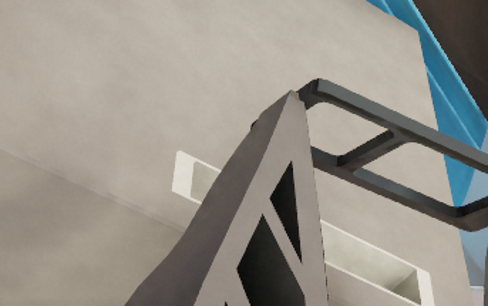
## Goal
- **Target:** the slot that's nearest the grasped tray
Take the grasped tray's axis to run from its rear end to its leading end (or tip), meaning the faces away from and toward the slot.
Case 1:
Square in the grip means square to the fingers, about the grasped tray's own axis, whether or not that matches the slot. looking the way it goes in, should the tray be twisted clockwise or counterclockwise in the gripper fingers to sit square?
counterclockwise
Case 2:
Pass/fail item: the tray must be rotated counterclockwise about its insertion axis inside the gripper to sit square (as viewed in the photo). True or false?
True
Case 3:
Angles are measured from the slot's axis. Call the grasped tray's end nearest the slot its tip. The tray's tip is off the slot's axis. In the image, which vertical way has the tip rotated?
Up
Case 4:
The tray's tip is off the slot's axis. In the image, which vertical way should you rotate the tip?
Down
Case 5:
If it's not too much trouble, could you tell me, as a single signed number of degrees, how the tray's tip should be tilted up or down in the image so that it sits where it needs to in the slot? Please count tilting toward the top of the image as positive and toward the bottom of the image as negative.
-12°
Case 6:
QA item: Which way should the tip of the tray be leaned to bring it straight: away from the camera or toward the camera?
The tip should be leaned 20° toward the camera.
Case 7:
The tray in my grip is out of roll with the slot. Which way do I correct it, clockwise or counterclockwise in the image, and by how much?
Clockwise, by 5°.
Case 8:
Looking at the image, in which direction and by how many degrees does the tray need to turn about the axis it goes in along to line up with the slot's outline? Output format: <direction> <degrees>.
clockwise 5
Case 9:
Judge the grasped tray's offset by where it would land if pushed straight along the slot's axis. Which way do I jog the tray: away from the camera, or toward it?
away
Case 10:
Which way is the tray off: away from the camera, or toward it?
toward
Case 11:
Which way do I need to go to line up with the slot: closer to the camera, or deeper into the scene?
Deeper into the scene.
